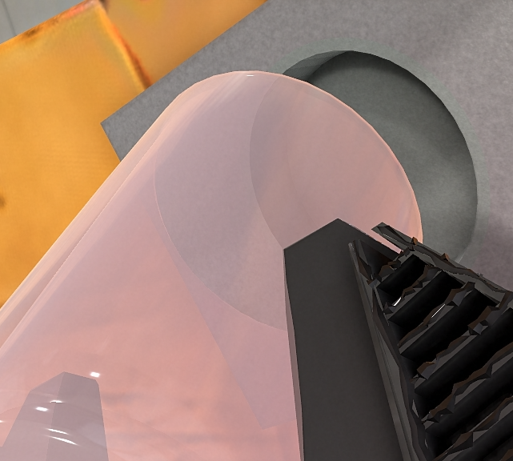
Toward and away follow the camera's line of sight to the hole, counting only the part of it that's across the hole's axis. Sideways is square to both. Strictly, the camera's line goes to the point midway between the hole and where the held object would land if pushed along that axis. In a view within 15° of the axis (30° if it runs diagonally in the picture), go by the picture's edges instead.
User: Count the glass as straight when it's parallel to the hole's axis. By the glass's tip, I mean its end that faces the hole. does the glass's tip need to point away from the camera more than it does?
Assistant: no
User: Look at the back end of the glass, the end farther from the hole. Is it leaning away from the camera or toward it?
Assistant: Toward it
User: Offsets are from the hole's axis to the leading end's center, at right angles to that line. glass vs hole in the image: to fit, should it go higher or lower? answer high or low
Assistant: low
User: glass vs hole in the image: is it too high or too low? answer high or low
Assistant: high
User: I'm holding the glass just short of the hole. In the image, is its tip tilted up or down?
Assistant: Up
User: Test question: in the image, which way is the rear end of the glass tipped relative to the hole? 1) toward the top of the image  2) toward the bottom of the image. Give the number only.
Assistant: 2
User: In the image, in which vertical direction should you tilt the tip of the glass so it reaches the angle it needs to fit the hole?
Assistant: Down
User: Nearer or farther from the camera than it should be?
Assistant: farther
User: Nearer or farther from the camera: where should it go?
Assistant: nearer
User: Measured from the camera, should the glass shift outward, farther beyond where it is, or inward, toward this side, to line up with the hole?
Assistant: Inward
